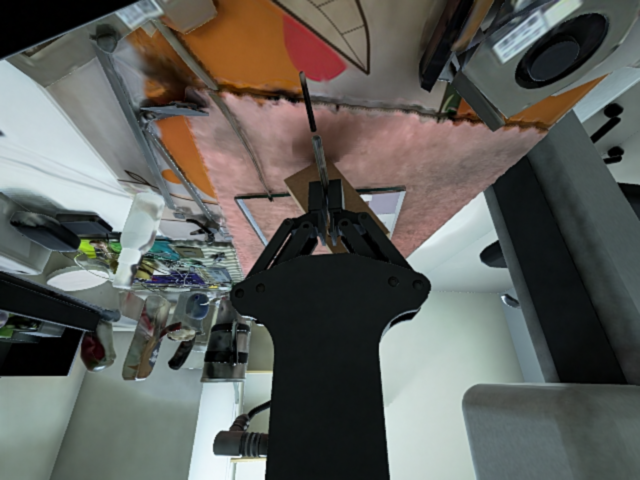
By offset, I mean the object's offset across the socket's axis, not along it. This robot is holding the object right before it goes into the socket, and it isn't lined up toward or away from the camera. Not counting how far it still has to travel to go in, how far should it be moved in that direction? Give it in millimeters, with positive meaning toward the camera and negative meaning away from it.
-14.6 mm
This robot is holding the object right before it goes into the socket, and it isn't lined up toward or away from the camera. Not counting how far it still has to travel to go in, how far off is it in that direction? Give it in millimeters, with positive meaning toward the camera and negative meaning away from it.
+14.6 mm
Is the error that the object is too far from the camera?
No
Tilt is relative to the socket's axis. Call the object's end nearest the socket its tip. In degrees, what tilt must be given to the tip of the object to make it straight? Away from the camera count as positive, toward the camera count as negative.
+9.3°
